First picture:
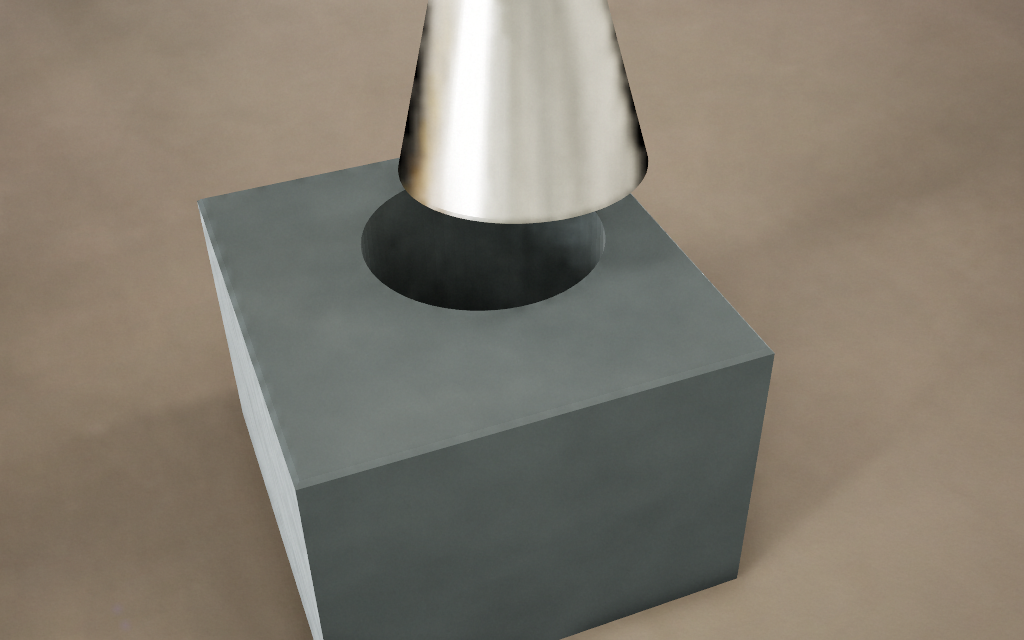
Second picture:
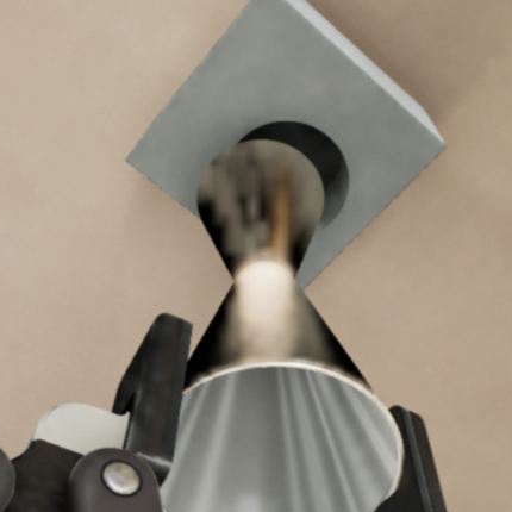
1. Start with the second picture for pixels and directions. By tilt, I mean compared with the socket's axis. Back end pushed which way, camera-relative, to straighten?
Toward the camera.
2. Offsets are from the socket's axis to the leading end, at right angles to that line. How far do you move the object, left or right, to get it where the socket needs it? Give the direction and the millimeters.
8 mm right
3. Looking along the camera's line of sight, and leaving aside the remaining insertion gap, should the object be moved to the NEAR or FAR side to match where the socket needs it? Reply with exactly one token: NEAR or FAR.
NEAR
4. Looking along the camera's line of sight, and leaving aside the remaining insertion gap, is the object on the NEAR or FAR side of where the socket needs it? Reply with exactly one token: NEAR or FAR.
FAR
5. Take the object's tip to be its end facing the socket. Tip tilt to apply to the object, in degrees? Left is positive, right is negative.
-4°
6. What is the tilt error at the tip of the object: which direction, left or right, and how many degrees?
Left, 4°
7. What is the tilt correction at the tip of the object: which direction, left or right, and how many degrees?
Right, 4°
